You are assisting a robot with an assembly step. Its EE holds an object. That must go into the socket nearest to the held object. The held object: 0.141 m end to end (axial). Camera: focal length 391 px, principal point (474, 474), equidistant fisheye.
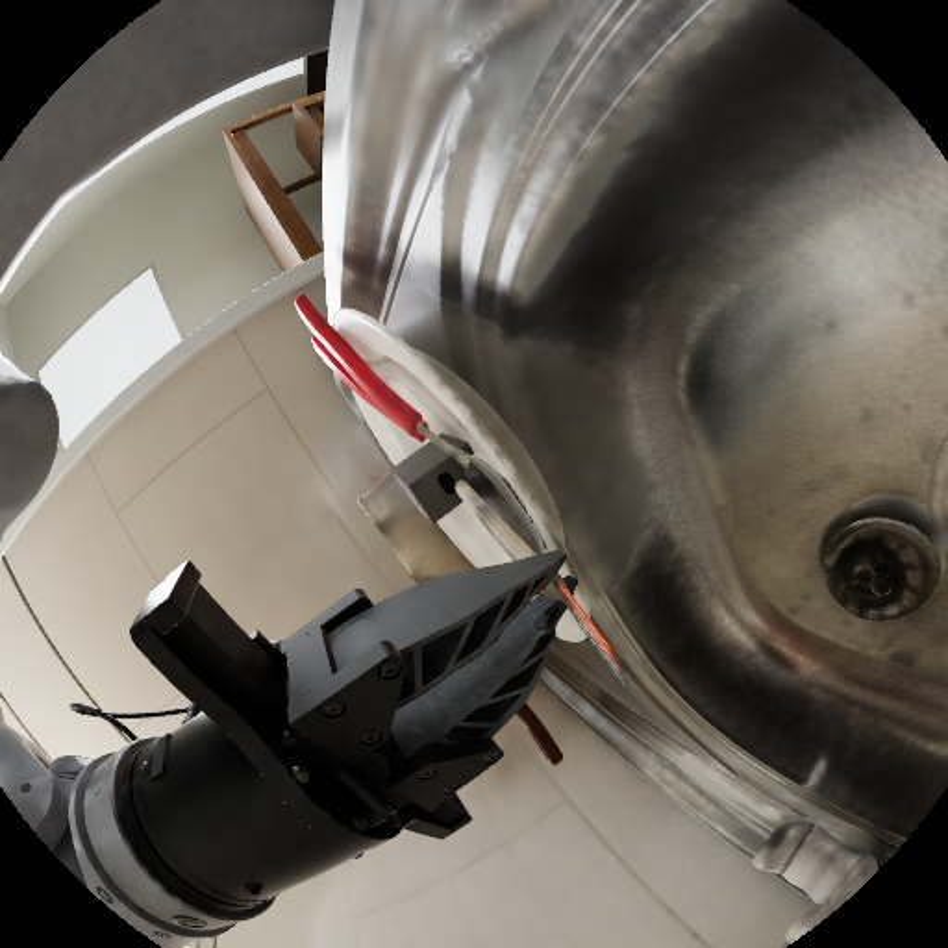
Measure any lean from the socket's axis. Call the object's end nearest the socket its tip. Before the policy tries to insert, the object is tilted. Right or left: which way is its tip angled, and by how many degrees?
Right, 10 degrees
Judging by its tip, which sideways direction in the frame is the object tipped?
Right
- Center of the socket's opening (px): (447, 483)
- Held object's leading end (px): (463, 490)
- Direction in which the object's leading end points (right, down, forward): [-0.29, -0.28, 0.91]
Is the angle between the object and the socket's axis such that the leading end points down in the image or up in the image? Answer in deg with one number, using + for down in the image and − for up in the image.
-1
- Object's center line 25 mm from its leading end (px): (477, 506)
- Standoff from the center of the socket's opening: 19 mm
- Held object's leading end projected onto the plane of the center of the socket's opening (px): (449, 480)
